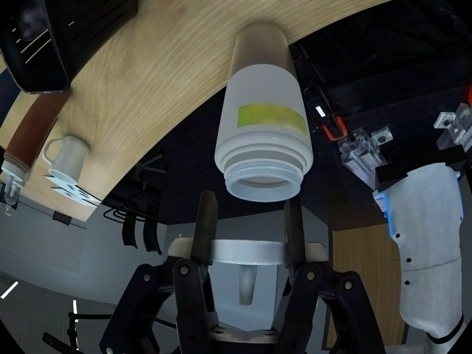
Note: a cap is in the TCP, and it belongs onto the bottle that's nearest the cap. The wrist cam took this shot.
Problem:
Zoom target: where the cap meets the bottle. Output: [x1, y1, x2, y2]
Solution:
[160, 134, 380, 354]
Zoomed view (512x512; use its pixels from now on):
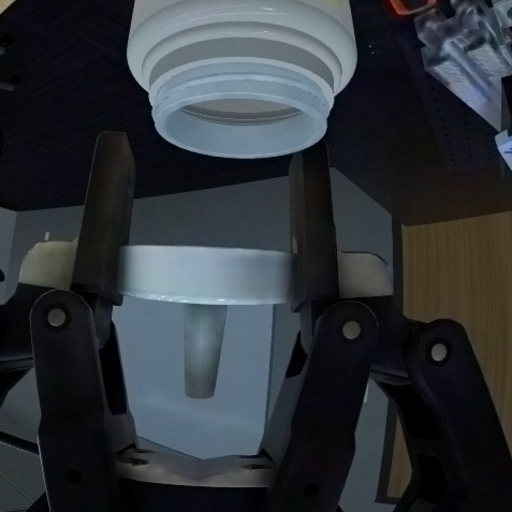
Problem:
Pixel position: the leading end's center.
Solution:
x=208, y=253
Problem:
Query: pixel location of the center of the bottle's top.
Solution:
x=240, y=132
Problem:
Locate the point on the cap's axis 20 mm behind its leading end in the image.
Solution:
x=203, y=339
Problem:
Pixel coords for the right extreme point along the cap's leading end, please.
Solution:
x=296, y=254
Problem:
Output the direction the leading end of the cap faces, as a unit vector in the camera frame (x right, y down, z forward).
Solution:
[0.06, -0.92, 0.40]
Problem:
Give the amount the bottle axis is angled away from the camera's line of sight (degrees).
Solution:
68
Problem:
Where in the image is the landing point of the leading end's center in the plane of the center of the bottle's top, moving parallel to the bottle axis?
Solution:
x=213, y=162
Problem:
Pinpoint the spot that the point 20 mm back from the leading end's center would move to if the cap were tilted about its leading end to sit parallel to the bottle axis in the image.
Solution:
x=201, y=339
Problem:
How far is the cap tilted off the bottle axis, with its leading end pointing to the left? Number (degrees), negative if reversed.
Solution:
1
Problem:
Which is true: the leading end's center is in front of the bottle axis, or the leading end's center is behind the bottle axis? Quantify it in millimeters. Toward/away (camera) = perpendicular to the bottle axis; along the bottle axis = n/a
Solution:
20.4 mm behind
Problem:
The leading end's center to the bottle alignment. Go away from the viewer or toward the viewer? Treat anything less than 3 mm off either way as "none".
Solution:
Toward
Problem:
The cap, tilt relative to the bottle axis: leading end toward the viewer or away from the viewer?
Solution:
Toward
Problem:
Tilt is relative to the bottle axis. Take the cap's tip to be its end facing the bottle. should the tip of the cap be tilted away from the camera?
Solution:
yes
